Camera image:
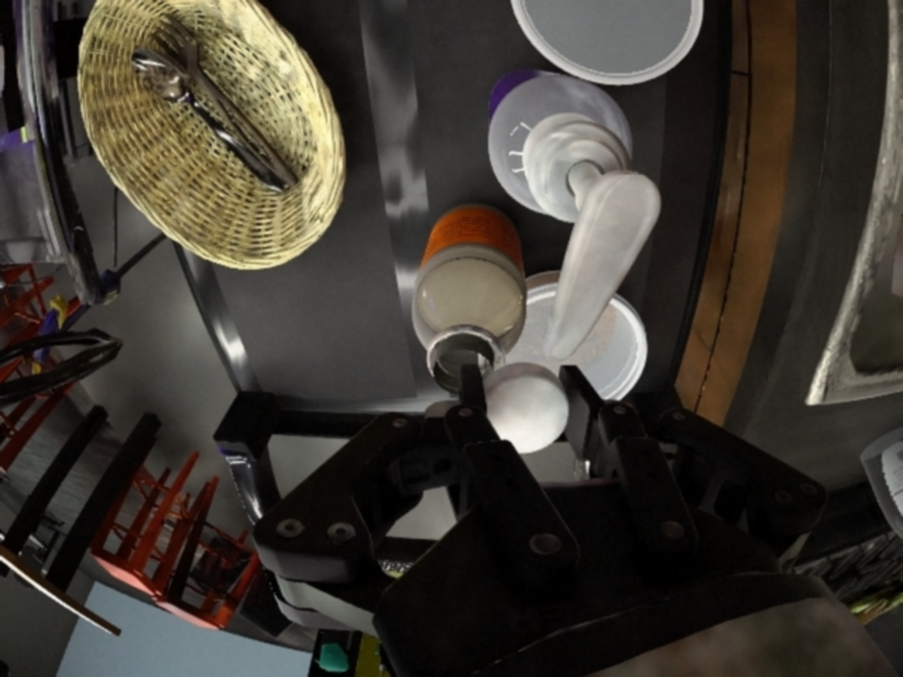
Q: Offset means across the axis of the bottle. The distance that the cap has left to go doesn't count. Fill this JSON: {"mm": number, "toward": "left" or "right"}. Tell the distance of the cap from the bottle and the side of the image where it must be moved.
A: {"mm": 23, "toward": "left"}
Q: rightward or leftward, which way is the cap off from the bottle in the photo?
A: rightward
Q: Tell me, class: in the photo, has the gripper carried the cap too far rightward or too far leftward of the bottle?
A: It has carried it too far rightward.
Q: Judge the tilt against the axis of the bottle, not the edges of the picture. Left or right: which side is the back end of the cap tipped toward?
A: Right
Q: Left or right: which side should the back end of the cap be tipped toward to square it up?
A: Left
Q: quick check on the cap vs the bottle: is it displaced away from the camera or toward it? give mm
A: toward the camera, 6 mm
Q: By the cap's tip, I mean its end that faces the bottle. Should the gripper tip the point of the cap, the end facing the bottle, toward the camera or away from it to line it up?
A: Toward the camera
